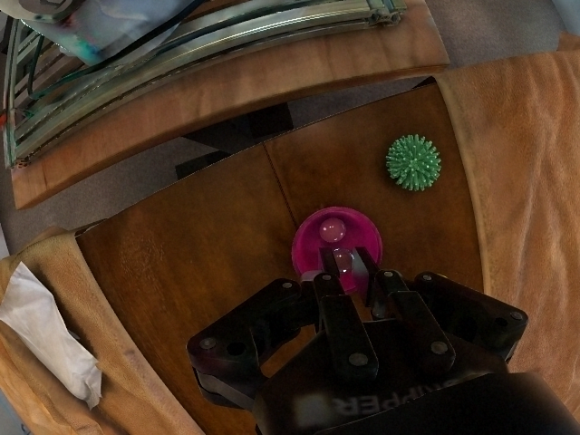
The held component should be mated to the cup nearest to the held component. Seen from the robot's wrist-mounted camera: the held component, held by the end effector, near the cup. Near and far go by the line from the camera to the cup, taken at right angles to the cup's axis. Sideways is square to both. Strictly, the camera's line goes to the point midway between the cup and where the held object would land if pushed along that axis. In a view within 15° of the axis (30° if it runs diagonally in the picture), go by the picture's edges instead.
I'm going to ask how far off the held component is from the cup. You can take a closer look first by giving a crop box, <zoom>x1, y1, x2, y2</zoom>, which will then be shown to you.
<zoom>280, 180, 430, 330</zoom>
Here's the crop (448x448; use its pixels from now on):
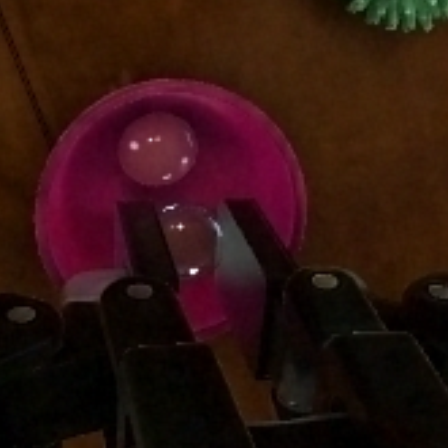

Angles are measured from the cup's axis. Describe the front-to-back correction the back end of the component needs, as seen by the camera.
Leaning toward the camera

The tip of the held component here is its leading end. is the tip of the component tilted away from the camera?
no

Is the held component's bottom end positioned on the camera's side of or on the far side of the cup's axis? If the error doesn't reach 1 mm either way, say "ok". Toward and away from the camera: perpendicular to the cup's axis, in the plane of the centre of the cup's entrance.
far side

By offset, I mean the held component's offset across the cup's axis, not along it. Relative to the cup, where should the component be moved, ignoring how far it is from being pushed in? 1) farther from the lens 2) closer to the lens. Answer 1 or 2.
2
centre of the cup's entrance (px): [173, 219]
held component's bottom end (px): [181, 235]
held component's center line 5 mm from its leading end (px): [185, 247]
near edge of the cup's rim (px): [118, 106]
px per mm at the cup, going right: 4.7
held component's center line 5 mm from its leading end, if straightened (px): [184, 242]
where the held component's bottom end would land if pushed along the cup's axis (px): [179, 232]
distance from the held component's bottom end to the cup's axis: 3 mm
